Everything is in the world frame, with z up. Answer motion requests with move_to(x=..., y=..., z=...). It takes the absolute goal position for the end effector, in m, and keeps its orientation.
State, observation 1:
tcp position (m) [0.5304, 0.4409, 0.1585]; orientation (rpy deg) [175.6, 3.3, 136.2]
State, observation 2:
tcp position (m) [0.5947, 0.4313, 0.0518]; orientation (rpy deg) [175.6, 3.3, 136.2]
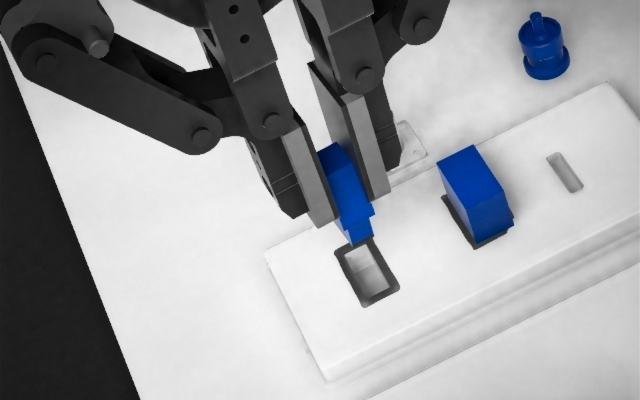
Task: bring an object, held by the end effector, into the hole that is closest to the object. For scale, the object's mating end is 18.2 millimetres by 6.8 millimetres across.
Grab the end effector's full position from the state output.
[0.5947, 0.4313, 0.0518]
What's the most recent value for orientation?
[175.6, 3.3, 136.2]
